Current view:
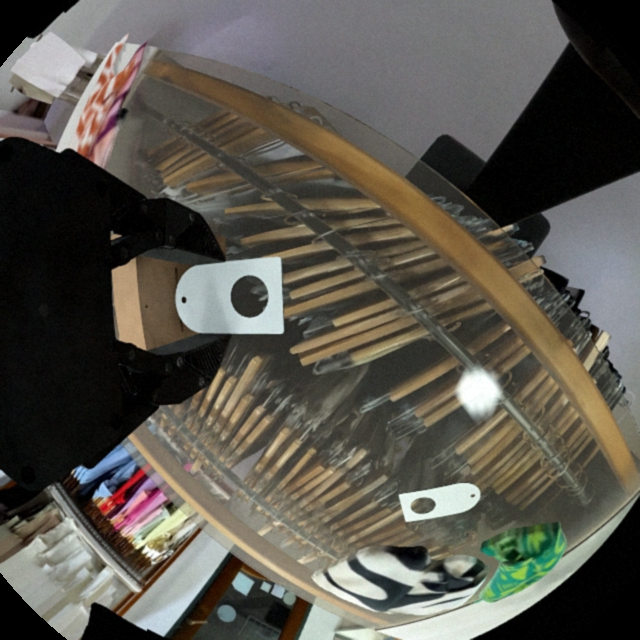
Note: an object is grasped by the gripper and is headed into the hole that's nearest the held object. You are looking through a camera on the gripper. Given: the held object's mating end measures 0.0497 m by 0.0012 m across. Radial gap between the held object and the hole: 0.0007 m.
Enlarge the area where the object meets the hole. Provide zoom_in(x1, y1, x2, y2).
zoom_in(130, 230, 300, 400)
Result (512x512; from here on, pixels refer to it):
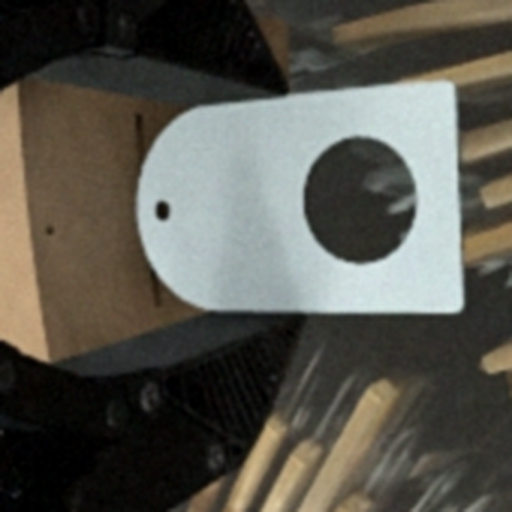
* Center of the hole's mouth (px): (146, 212)
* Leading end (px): (138, 212)
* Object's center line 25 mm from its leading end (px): (214, 207)
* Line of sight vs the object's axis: 49°
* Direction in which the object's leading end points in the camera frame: [-0.98, 0.01, 0.20]
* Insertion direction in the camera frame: [-0.96, 0.01, 0.29]
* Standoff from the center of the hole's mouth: 1.5 mm
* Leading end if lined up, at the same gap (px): (150, 211)
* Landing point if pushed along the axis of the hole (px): (134, 212)
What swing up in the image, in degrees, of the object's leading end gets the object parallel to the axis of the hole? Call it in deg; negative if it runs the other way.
-1
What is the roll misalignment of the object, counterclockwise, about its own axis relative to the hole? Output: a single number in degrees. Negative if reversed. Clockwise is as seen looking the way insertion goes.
-4
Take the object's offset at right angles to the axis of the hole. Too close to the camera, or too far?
Too close.
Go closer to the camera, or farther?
Farther.
